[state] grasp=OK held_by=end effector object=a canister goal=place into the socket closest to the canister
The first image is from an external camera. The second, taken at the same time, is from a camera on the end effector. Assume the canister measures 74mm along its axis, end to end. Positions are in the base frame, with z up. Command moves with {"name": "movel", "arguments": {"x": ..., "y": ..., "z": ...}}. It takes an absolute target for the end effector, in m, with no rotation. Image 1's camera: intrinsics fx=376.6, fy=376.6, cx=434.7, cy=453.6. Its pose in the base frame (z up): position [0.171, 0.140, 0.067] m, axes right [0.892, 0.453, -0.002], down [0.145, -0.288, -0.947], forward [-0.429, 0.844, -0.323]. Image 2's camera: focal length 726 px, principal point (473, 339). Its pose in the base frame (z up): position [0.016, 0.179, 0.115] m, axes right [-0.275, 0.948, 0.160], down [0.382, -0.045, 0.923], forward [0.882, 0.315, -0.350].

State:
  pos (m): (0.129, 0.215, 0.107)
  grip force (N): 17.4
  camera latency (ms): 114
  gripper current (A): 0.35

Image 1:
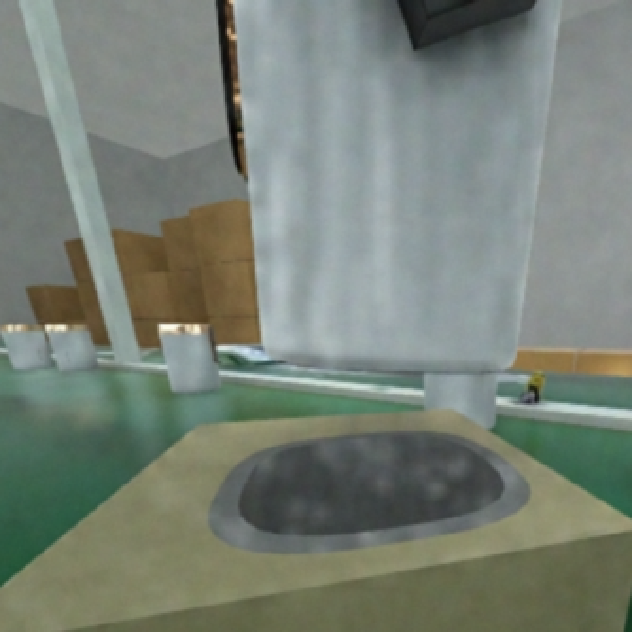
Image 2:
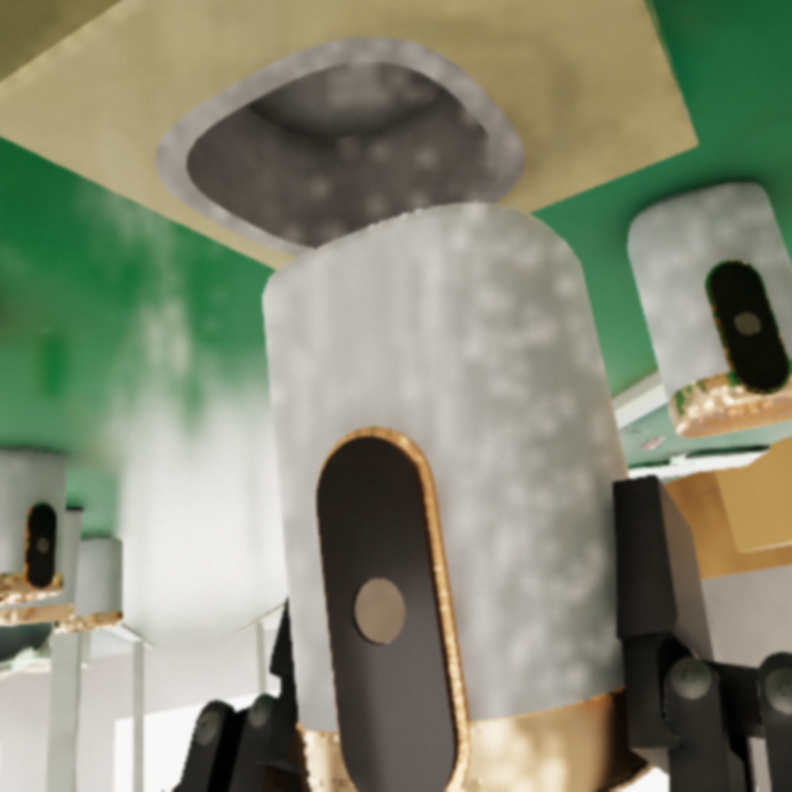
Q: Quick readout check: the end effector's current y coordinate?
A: 0.215 m
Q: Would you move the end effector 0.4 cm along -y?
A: {"name": "movel", "arguments": {"x": 0.129, "y": 0.211, "z": 0.107}}
